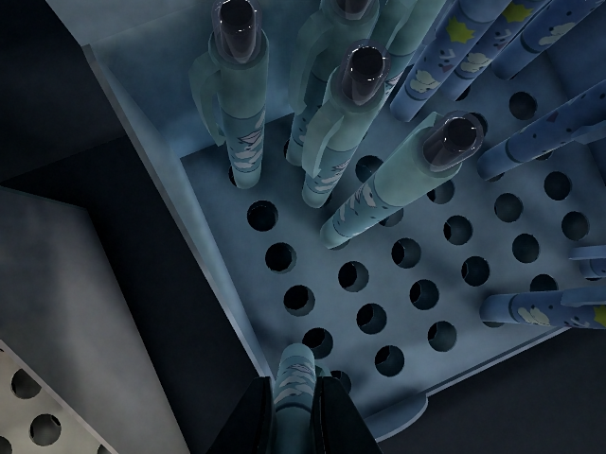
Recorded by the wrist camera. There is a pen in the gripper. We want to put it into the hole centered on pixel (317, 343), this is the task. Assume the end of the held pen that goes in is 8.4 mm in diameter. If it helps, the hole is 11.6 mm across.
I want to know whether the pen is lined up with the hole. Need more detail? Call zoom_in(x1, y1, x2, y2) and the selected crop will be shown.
zoom_in(240, 290, 350, 400)
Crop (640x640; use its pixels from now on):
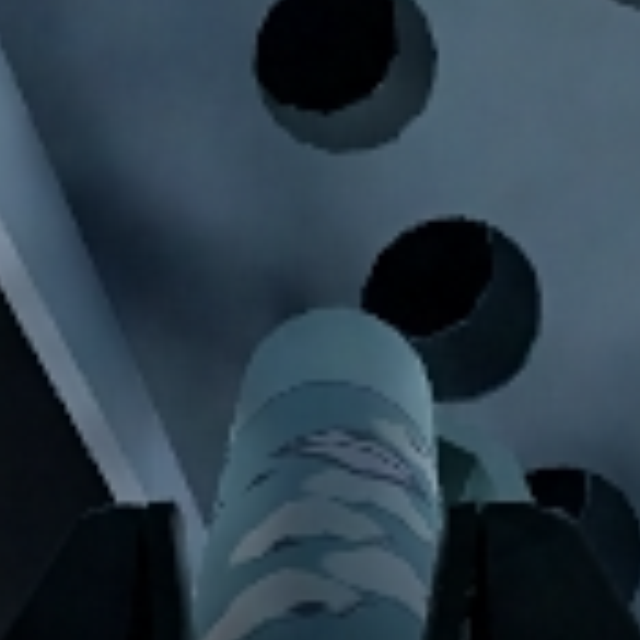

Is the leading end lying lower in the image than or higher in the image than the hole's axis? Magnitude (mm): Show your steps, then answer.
Leading end at (337, 368), hole at (451, 310)
Gap along the axis ≈ 1.1 mm
Pushed straight in, it lands at (336, 365)
Its miss has a component of 52.8 px toward the bottom of the picture
Scale that way ≈ 16.01 px/mm
Offset = 52.8 / 16.01 = 3.3 mm
Final answer: lower, 3.3 mm

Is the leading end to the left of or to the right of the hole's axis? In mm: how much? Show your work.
Leading end at (337, 368), hole at (451, 310)
Gap along the axis ≈ 1.1 mm
Pushed straight in, it lands at (336, 365)
Its miss has a component of 115.2 px left
Scale that way ≈ 15.68 px/mm
Offset = 115.2 / 15.68 = 7.3 mm
Final answer: left, 7.3 mm

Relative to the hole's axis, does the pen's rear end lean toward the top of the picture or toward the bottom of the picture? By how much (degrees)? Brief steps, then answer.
Leading end at (337, 368)
50 mm back along its center line: (324, 553)
If it were straight, that would be at (409, 586)
The difference has a component of 33.2 px toward the top of the picture
At about 21.98 px/mm, that's 33.2 / 21.98 = 1.5 mm
Its rear end leans asin(1.5 / 50) = 2° that way, so its leading end points toward the bottom of the picture
Final answer: up, 2°

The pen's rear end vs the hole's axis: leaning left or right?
left

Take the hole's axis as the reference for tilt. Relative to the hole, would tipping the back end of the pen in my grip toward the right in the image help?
Yes

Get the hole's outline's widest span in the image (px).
187 px

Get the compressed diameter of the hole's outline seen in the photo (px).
180 px

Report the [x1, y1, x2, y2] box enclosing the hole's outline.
[360, 217, 541, 402]

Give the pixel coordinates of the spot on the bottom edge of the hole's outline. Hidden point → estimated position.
(451, 405)

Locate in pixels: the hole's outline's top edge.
(451, 216)

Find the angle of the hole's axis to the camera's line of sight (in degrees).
12°

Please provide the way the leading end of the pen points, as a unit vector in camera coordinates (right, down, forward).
[0.00, 0.07, 1.00]
